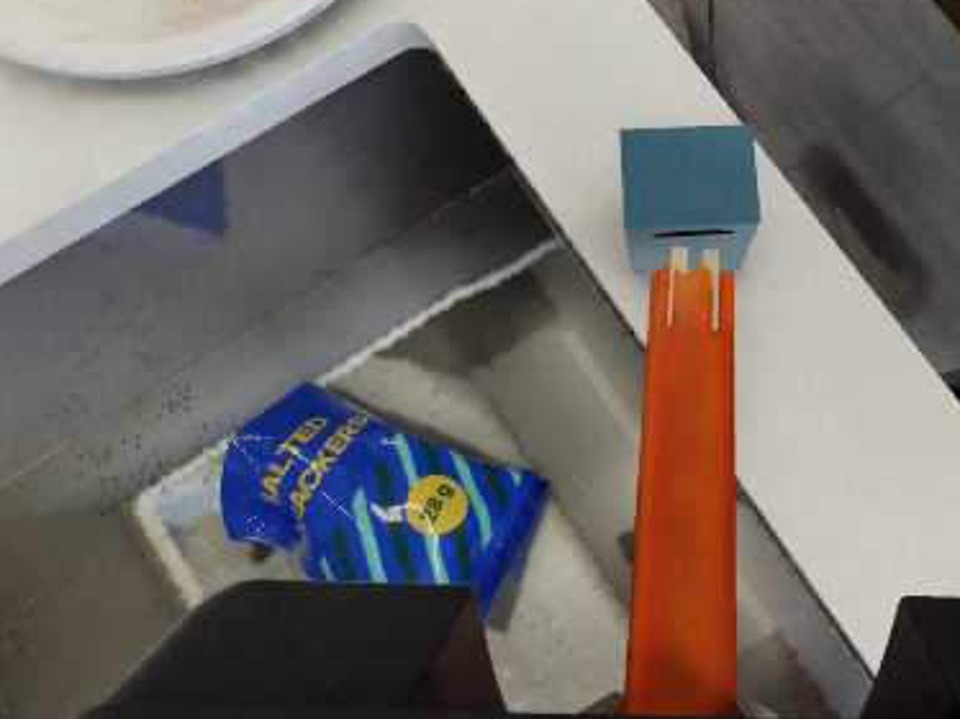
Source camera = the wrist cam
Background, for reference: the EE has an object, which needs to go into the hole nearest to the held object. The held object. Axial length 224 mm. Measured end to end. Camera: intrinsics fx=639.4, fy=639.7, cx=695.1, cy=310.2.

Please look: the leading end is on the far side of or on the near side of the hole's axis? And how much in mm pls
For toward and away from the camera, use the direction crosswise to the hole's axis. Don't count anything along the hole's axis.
Unclear from this view: somewhere between 9.0 mm to the near side and 2.0 mm to the far side. I'd look again from closer, or from another side.
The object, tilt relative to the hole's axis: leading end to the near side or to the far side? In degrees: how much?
17° to the far side
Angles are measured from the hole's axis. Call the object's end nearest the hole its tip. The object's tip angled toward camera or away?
away
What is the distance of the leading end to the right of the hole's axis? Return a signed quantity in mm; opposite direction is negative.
0.2
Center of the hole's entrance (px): [693, 233]
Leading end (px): [695, 250]
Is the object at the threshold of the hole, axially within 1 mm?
No
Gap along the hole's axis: 7.1 mm
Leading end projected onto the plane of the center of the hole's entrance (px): [693, 229]
